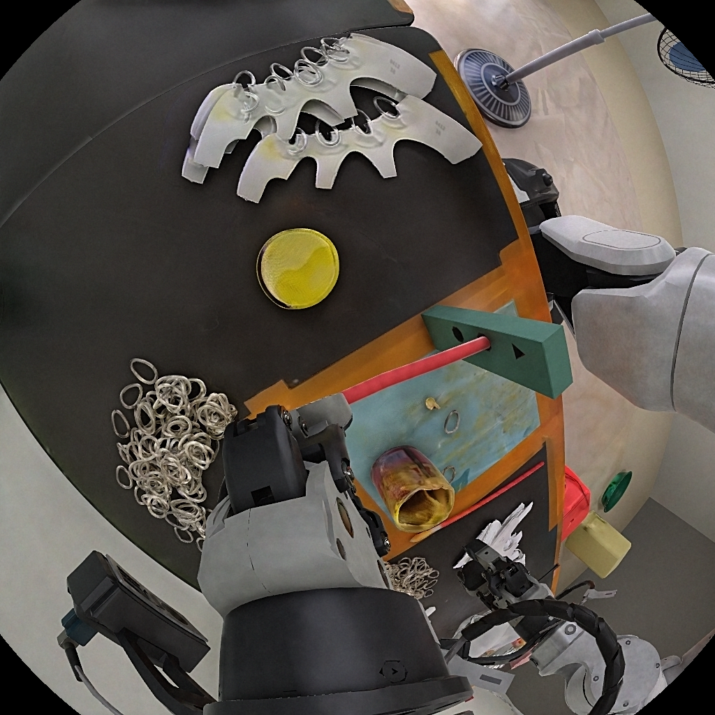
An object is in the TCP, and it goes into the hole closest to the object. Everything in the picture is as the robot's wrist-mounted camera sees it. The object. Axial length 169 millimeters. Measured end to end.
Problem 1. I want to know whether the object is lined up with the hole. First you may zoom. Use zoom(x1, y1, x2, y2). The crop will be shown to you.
zoom(430, 290, 530, 390)
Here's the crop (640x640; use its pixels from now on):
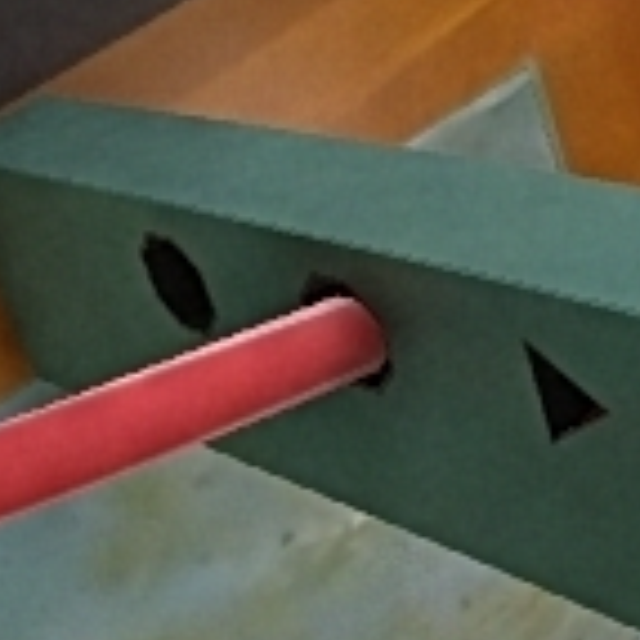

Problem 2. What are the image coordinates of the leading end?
(360, 331)

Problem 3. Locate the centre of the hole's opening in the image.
(346, 333)

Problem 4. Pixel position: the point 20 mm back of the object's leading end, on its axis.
(215, 401)

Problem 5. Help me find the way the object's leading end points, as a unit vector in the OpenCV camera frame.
[0.91, -0.38, 0.17]

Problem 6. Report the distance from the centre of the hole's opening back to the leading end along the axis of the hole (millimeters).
1.1

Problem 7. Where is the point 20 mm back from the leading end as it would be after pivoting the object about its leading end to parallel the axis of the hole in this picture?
(220, 425)

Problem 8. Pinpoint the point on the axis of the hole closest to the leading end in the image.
(339, 338)

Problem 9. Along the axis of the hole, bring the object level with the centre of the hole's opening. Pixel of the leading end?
(368, 326)

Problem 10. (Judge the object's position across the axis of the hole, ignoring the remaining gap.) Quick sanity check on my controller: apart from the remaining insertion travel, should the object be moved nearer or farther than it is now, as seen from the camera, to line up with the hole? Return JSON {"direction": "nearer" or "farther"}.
{"direction": "farther"}

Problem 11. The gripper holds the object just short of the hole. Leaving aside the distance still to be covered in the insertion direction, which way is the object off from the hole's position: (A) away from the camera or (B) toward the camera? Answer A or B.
B

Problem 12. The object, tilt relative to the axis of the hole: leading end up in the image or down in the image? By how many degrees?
7 deg down

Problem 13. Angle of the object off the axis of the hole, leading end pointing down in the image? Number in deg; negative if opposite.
7

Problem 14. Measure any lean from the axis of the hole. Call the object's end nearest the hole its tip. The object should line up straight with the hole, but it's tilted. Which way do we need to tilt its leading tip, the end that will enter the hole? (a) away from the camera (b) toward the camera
b

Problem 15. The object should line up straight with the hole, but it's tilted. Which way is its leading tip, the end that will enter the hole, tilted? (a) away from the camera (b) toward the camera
a
